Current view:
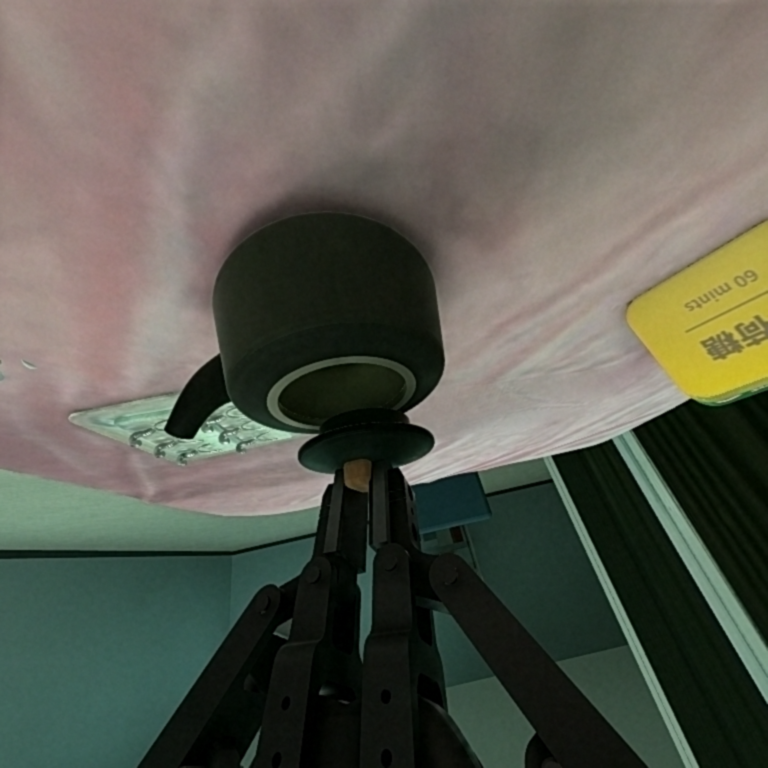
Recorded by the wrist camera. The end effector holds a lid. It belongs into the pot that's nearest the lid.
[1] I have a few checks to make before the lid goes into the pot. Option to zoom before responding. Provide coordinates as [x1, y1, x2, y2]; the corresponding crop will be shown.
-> [210, 290, 490, 570]
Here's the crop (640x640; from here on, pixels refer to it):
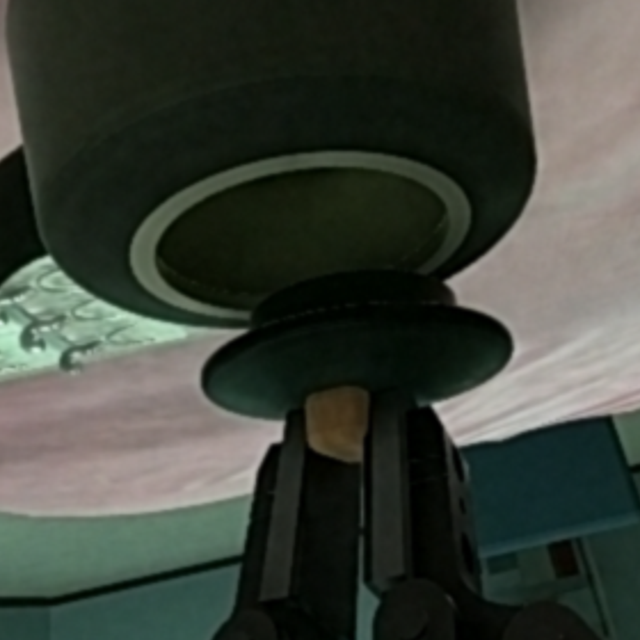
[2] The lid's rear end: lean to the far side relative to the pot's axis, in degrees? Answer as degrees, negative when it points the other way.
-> -0.5
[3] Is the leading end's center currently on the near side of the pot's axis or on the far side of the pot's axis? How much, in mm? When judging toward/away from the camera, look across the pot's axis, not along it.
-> 25.0 mm to the far side
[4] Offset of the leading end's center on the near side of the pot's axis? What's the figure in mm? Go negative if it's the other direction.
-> -25.0
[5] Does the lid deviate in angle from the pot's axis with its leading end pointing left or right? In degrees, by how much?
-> 3.7 degrees right
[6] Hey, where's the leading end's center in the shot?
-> x=354, y=314
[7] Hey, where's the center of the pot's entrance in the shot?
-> x=308, y=251
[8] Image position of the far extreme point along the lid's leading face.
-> x=358, y=349
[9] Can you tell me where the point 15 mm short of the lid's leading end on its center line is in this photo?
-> x=362, y=387
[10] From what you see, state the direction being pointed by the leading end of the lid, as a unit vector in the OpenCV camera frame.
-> [-0.13, -0.86, 0.50]
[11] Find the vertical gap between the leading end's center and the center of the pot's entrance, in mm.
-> 3.1
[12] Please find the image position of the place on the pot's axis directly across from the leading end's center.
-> x=310, y=267
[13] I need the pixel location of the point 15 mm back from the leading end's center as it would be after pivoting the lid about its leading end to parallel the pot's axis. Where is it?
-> x=367, y=386
